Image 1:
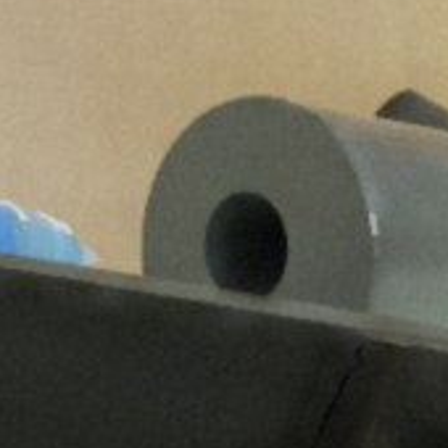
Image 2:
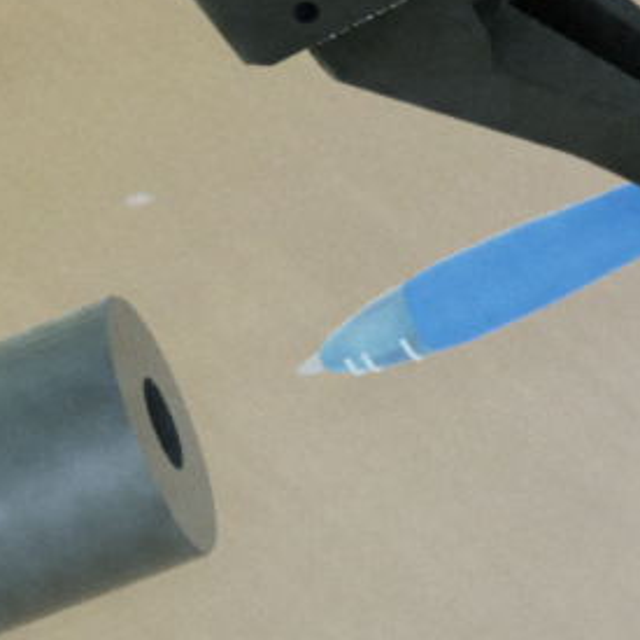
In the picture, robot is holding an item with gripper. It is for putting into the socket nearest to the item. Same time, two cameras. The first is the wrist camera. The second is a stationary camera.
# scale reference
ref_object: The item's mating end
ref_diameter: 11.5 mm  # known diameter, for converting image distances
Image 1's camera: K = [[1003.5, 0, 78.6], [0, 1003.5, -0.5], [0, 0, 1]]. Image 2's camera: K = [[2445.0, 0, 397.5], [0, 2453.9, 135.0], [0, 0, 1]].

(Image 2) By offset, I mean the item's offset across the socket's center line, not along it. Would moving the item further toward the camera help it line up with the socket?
Yes
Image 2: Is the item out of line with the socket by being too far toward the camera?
No
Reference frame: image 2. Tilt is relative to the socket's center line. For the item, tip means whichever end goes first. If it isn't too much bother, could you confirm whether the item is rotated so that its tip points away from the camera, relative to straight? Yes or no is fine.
Yes
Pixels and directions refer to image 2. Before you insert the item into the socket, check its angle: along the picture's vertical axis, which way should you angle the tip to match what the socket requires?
Up
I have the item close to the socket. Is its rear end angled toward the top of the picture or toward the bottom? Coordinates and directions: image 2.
Top
